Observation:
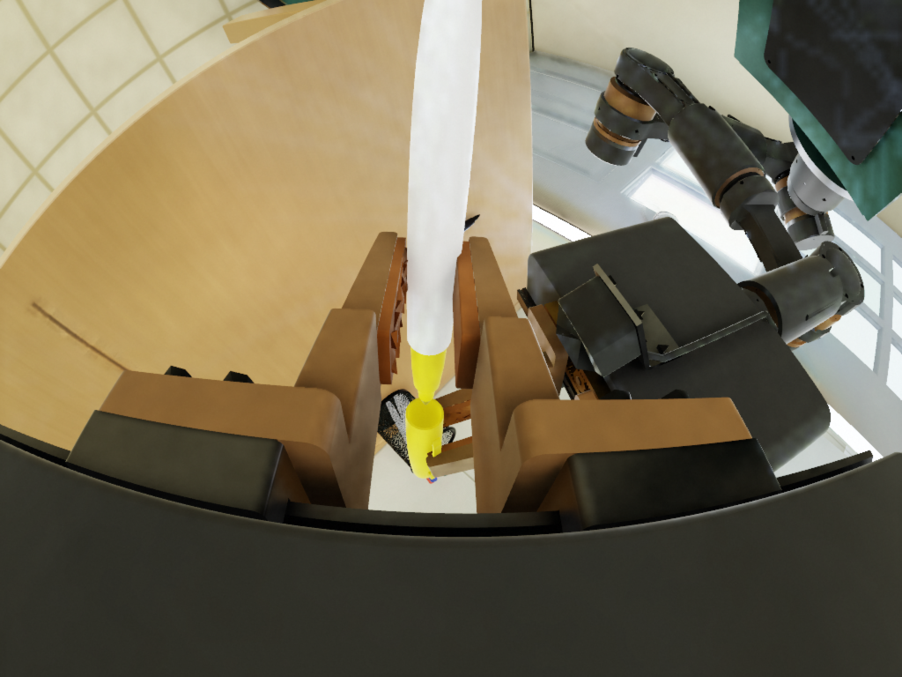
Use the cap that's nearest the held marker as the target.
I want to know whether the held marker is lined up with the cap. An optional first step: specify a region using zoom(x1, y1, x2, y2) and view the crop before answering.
zoom(380, 350, 480, 450)
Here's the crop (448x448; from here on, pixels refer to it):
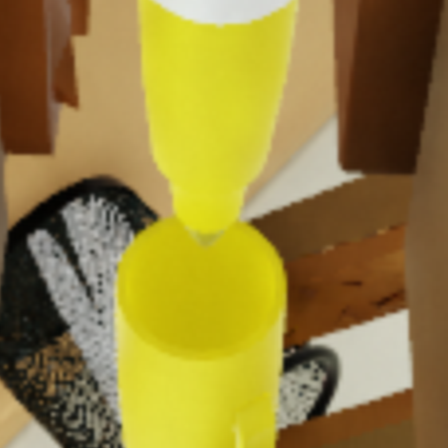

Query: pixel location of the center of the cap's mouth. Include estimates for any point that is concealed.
(200, 284)

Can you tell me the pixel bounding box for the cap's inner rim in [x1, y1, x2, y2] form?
[126, 220, 275, 351]

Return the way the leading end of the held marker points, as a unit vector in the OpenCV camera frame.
[-0.08, 0.63, 0.78]

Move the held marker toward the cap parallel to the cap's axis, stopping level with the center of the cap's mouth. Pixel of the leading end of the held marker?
(205, 243)

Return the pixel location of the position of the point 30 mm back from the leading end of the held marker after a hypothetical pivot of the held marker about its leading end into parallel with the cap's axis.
(211, 0)

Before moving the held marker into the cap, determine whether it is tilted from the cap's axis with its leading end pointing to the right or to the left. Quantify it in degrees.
left, 1 deg

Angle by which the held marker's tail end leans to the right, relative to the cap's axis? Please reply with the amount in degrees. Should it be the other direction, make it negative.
1

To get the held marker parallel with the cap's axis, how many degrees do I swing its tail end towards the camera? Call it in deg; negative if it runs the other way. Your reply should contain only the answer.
-1

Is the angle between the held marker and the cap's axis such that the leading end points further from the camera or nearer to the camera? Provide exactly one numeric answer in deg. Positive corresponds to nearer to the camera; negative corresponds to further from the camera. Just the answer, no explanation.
-1

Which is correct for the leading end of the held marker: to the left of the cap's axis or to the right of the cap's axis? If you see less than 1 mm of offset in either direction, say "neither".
neither

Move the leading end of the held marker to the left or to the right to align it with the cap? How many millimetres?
0 mm

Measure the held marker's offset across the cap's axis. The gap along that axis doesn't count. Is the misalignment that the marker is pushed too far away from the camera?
Yes

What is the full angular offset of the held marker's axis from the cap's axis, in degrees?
2 deg
